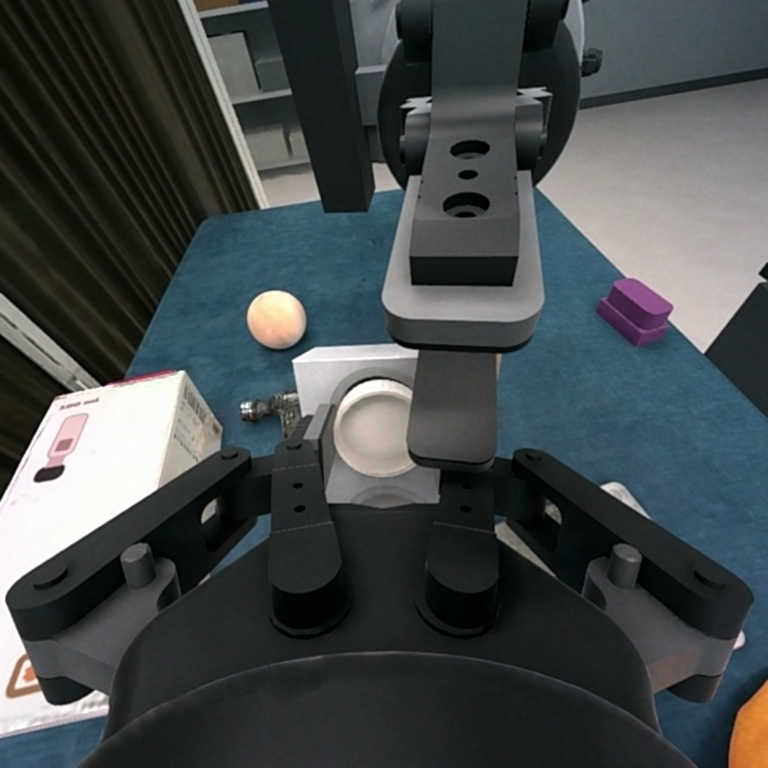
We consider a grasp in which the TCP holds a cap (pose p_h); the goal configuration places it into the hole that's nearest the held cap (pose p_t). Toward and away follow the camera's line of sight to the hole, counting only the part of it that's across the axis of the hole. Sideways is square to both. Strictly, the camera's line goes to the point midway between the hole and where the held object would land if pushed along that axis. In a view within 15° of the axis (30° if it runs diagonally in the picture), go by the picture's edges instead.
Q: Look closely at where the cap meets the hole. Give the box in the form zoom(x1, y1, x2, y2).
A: zoom(310, 330, 470, 490)
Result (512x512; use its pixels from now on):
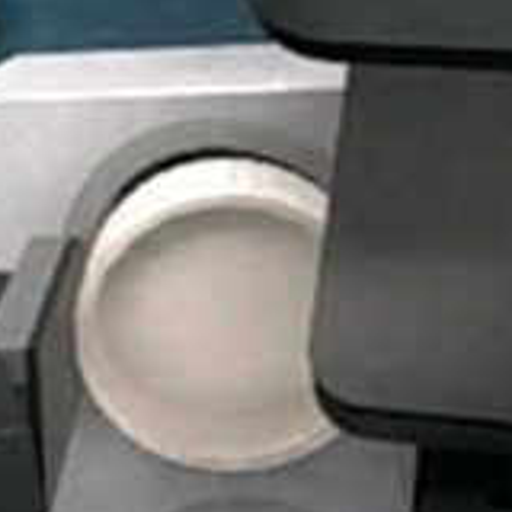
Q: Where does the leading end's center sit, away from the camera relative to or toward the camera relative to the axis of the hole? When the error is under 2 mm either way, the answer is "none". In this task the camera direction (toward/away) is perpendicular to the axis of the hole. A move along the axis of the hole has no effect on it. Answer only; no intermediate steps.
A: toward
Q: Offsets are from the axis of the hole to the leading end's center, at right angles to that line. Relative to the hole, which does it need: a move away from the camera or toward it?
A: away
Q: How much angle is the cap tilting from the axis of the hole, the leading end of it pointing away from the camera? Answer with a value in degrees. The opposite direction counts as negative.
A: 5.8
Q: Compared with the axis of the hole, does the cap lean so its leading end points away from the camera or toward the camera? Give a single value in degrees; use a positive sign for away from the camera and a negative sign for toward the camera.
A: 5.8
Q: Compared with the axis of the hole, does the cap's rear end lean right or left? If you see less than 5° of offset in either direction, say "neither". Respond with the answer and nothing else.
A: right
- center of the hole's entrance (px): (227, 288)
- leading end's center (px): (230, 289)
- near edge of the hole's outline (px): (294, 166)
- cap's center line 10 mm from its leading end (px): (229, 319)
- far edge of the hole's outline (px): (167, 399)
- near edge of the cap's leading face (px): (293, 168)
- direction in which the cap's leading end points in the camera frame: [0.01, -0.32, 0.95]
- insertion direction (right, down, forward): [0.22, -0.32, 0.92]
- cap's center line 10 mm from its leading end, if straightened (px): (213, 319)
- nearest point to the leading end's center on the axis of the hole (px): (216, 309)
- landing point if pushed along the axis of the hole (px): (241, 269)
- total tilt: 12.2°
